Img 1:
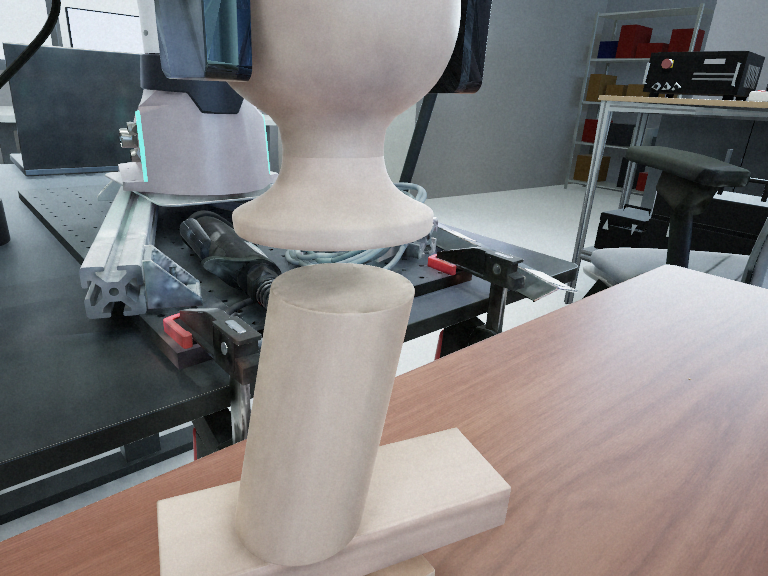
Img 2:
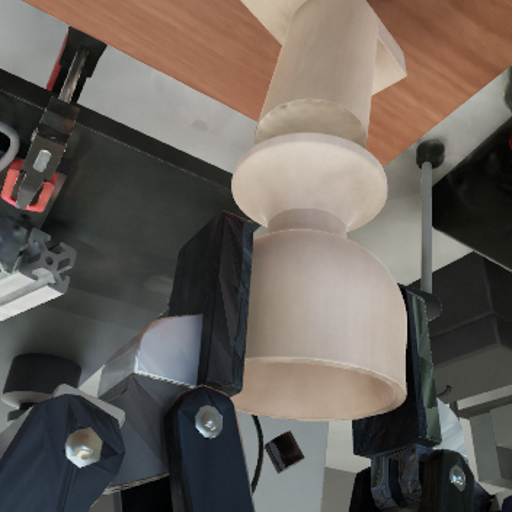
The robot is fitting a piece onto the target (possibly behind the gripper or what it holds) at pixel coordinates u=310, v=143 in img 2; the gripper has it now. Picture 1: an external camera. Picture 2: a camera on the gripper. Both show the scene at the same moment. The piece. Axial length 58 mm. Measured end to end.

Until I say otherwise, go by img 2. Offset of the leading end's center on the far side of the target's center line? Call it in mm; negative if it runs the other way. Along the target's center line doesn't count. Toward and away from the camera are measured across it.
2.2
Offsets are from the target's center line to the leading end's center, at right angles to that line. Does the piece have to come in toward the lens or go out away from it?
in
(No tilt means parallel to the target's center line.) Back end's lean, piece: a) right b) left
b
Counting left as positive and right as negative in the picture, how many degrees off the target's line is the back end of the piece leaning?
2.1°
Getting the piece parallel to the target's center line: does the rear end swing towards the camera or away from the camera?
Towards
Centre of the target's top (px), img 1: (343, 284)
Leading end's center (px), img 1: (335, 229)
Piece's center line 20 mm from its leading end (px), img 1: (333, 130)
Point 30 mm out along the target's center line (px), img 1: (347, 143)
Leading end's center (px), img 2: (309, 182)
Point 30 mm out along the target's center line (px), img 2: (309, 232)
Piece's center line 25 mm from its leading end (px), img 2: (305, 264)
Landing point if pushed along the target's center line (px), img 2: (309, 149)
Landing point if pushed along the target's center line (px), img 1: (333, 282)
